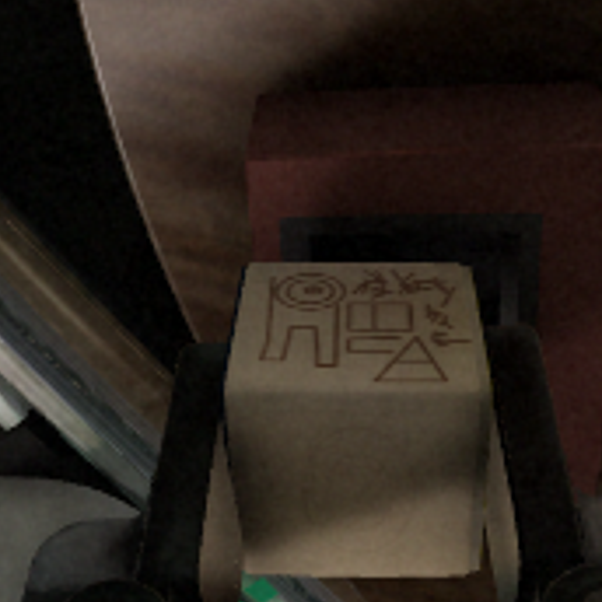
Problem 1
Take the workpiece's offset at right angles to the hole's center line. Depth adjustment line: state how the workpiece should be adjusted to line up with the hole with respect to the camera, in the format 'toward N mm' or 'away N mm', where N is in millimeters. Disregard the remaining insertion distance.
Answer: away 2.5 mm
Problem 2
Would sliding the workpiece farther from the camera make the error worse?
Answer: No
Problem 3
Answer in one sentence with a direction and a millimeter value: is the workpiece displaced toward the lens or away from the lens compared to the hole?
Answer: It is displaced 2.5 mm toward the lens.
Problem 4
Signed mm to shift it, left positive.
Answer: -8.2 mm
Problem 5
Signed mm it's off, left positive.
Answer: 8.2 mm
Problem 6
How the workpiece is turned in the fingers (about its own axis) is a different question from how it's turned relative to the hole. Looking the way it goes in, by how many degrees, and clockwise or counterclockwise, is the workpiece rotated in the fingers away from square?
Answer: It's rotated 2° clockwise away from square.
